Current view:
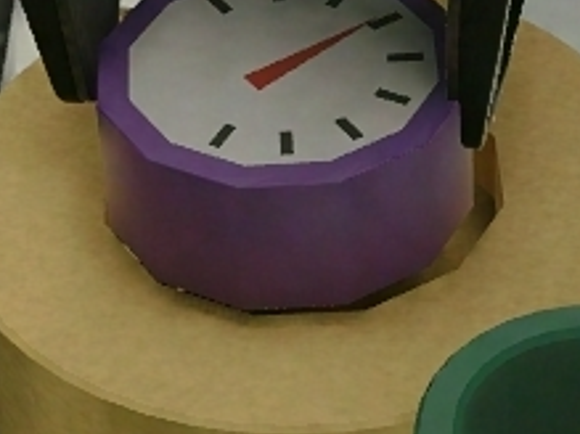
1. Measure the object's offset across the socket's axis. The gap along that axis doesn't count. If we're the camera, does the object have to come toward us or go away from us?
away from us

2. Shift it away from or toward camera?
Away

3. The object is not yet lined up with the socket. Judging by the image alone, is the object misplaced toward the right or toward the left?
Toward the left

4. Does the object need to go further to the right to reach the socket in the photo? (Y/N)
Y
